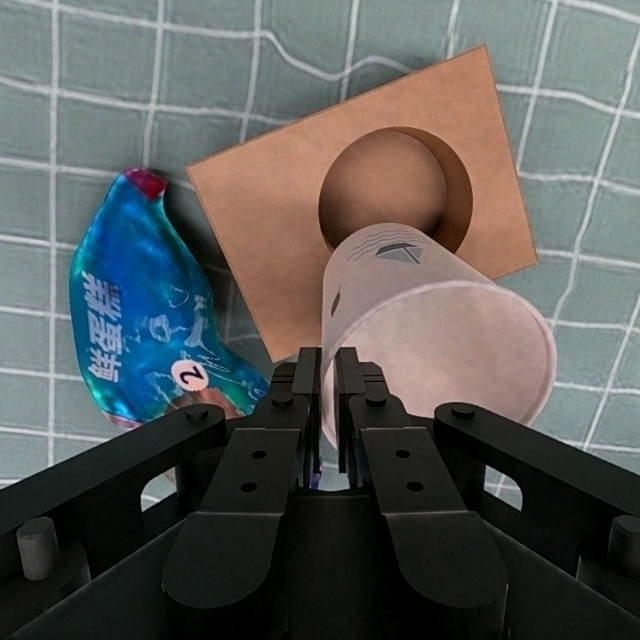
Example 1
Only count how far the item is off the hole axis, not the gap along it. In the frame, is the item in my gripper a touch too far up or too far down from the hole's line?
down
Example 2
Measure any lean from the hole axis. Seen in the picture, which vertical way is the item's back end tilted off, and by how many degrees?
Down, 11.9°
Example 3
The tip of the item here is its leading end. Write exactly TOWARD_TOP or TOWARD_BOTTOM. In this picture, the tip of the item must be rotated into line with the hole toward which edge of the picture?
TOWARD_BOTTOM
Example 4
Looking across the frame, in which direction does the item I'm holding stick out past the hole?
To the left.
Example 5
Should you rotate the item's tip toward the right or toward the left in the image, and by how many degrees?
Toward the right, 3.3°
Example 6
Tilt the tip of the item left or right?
Right
